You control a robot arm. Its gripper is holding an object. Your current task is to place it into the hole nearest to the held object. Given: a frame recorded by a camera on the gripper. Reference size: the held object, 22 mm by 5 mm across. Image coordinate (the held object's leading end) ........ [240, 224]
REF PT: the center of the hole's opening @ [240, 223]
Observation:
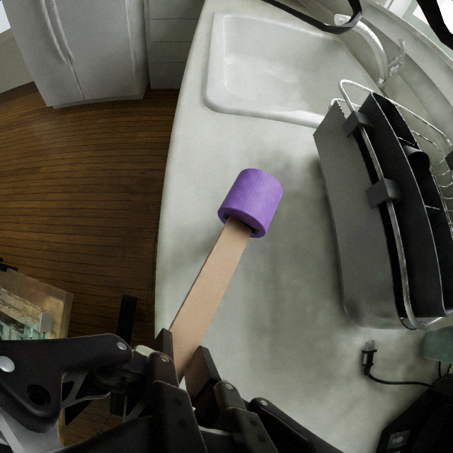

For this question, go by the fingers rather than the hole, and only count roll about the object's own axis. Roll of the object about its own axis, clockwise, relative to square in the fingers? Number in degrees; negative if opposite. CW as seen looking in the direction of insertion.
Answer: 1

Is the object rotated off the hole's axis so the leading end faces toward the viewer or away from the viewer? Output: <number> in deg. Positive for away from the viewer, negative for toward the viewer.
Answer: 12

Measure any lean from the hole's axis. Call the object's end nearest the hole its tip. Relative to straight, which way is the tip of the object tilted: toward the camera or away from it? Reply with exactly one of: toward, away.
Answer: away

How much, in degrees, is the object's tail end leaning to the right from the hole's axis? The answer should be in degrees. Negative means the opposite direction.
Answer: 1

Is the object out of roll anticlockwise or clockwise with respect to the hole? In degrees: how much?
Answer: 14° clockwise

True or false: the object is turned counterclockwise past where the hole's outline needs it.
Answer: False

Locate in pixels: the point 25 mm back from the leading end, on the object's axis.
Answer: [228, 248]

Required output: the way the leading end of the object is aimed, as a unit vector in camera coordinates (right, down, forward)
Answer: [0.39, -0.74, 0.55]

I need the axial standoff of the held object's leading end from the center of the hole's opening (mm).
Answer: 1.4

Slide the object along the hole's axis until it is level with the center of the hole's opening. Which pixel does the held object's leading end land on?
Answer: [241, 222]

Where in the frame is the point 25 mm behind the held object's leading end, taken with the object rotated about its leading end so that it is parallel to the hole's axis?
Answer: [227, 250]
